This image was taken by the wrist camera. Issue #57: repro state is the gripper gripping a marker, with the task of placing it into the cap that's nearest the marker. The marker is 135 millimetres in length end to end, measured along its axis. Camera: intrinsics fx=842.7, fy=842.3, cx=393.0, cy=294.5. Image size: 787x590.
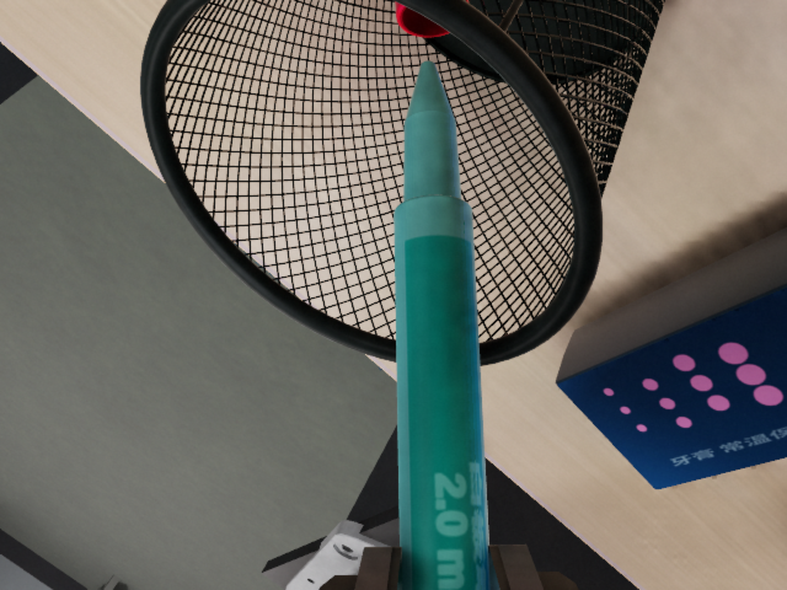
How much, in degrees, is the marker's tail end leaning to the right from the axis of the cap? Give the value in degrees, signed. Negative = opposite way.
-4
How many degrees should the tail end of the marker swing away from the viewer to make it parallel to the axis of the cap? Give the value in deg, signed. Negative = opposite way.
0
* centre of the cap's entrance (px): [433, 15]
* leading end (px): [427, 63]
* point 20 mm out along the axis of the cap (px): [442, 92]
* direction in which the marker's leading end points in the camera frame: [-0.02, -0.95, 0.32]
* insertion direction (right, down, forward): [-0.08, -0.94, 0.34]
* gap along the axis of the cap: 12.4 mm
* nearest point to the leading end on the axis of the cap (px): [438, 62]
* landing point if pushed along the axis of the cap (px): [422, 16]
